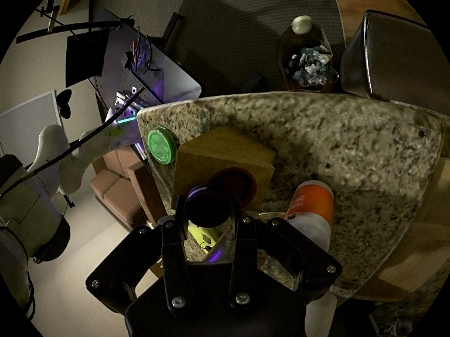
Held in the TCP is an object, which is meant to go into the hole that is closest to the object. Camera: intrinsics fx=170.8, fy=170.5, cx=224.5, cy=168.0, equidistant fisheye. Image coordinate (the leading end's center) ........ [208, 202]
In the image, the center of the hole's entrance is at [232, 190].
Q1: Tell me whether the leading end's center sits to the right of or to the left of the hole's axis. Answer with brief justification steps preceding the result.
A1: Leading end at [208, 202], hole at [232, 190]
Gap along the axis ≈ 6.3 mm
Pushed straight in, it lands at [207, 198]
Its miss has a component of 25.4 px to the left
Scale that way ≈ 1.05 px/mm
Offset = 25.4 / 1.05 = 24.2 mm
Final answer: Left

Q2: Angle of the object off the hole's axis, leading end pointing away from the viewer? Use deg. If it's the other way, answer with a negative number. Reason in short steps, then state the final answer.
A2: Leading end at [208, 202]
10 mm back along its center line: [208, 208]
If it were straight, that would be at [208, 208]
The difference has a component of 0.0 px away from the viewer
At about 0.92 px/mm, that's 0.0 / 0.92 = 0.0 mm
Its rear end leans asin(0.0 / 10) = 0° that way
Final answer: 0

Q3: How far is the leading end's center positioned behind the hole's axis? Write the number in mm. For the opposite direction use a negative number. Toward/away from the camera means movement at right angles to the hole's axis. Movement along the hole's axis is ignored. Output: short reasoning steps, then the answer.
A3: Leading end at [208, 202], hole at [232, 190]
Gap along the axis ≈ 6.3 mm
Pushed straight in, it lands at [207, 198]
Its miss has a component of 4.0 px away from the viewer
Scale that way ≈ 0.89 px/mm
Offset = 4.0 / 0.89 = 4.5 mm
Final answer: 4.5

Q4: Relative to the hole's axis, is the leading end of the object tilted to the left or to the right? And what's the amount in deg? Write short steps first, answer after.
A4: Leading end at [208, 202]
10 mm back along its center line: [208, 208]
If it were straight, that would be at [208, 208]
The difference has a component of 0.0 px to the left
At about 1.14 px/mm, that's 0.0 / 1.14 = 0.0 mm
Its rear end leans asin(0.0 / 10) = 0° that way
Final answer: 0 degrees

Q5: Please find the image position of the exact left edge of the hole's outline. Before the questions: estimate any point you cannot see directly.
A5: [210, 194]

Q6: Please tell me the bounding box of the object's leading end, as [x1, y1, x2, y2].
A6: [186, 183, 229, 218]

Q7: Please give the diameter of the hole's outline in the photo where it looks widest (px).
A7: 44

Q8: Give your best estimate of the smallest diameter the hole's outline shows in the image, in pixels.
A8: 37

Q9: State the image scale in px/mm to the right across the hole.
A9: 1.1

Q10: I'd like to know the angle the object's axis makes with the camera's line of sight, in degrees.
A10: 34

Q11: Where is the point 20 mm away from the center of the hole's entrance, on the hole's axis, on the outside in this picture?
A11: [235, 202]

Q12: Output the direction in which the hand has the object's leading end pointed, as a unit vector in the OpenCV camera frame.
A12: [-0.11, -0.39, 0.91]
